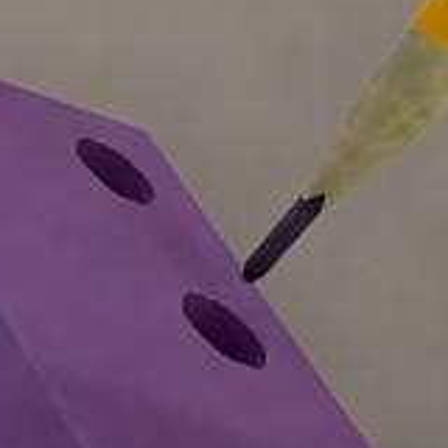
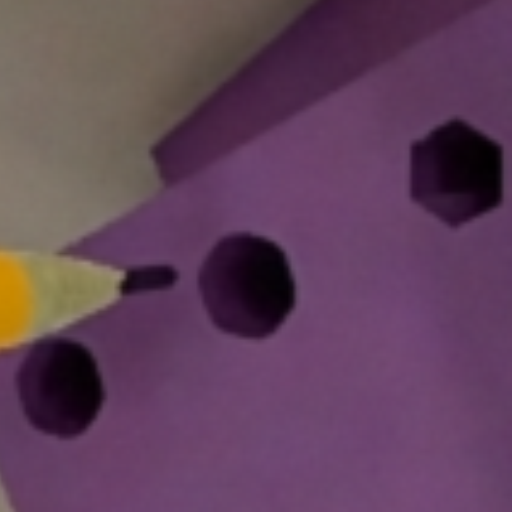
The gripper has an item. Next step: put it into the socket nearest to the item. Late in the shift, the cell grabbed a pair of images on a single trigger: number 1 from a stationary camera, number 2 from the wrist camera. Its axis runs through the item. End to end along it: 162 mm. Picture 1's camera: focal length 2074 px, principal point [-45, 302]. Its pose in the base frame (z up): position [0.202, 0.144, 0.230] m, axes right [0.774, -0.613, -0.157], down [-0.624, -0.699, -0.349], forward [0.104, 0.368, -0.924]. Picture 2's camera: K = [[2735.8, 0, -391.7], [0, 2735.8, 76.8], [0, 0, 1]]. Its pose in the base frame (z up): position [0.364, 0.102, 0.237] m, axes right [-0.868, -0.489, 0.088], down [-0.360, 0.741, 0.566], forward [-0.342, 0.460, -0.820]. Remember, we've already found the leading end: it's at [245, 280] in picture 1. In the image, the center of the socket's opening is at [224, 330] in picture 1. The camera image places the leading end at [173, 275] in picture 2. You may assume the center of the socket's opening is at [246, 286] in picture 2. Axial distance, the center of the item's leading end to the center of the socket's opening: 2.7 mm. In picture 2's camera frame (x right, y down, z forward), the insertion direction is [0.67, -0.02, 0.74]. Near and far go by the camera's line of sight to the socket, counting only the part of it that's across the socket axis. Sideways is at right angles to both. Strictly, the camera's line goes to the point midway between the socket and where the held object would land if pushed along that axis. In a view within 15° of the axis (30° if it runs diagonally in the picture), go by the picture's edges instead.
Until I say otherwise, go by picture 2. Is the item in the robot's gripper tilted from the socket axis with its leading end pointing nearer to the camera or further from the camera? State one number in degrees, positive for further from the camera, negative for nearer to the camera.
0
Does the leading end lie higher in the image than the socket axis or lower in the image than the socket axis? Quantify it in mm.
Higher, 1.7 mm
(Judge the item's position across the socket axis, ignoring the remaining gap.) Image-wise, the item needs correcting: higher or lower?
Lower
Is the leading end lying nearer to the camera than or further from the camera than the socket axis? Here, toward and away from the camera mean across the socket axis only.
Further
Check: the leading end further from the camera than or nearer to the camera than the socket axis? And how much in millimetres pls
Further, 4.9 mm
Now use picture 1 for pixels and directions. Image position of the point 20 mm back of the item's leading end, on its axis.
[399, 101]
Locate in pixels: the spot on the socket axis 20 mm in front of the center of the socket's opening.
[380, 150]
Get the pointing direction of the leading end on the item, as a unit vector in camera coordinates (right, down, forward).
[-0.56, 0.71, 0.43]
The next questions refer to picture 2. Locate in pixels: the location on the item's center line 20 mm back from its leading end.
[40, 293]
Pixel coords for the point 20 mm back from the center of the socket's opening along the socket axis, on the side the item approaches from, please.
[116, 305]
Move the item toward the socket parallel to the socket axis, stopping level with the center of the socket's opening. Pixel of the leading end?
[190, 272]
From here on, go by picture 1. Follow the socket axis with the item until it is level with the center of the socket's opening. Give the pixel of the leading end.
[225, 303]
